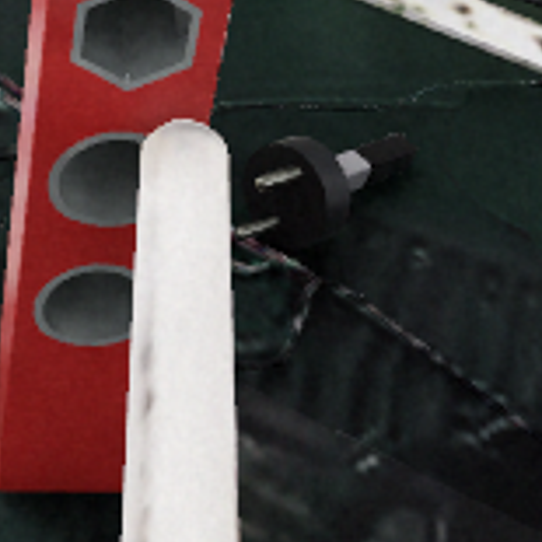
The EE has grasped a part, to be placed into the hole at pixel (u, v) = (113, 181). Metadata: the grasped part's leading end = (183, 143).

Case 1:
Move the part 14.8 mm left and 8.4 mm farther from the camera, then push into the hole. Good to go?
Not yet. Swing the part's back end 7° right, pivoting on its leading end. Then make that move, and slide it straight in.
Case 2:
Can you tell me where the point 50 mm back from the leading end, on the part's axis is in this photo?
(183, 368)
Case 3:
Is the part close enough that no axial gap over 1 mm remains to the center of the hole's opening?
Yes
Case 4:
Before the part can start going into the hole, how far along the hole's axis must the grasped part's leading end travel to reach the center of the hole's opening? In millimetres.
0.6 mm
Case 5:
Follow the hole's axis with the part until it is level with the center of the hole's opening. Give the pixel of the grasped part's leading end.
(183, 141)
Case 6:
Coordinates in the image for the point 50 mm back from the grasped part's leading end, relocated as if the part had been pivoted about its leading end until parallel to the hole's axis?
(220, 363)
